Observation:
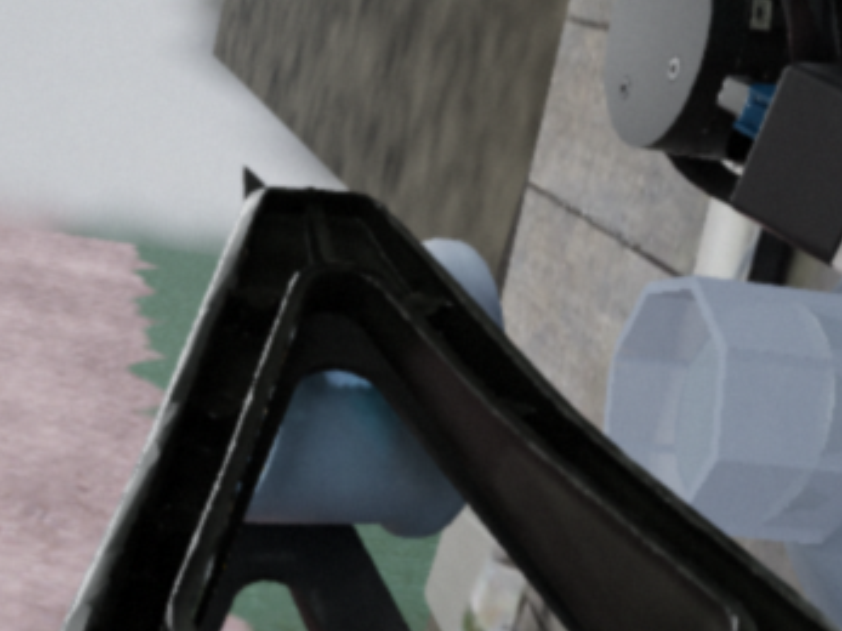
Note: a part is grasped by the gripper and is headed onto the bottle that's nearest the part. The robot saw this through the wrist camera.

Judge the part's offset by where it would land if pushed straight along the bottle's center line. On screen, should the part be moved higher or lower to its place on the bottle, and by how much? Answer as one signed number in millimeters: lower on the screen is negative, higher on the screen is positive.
+2 mm
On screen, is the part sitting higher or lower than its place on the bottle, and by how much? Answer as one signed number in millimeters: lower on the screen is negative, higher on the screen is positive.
-2 mm
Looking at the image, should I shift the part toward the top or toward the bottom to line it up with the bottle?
Shift it toward the top of the image.
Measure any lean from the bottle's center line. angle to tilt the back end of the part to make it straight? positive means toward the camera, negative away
-8°
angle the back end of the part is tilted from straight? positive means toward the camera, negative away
+8°
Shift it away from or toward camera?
Toward
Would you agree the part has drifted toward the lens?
No
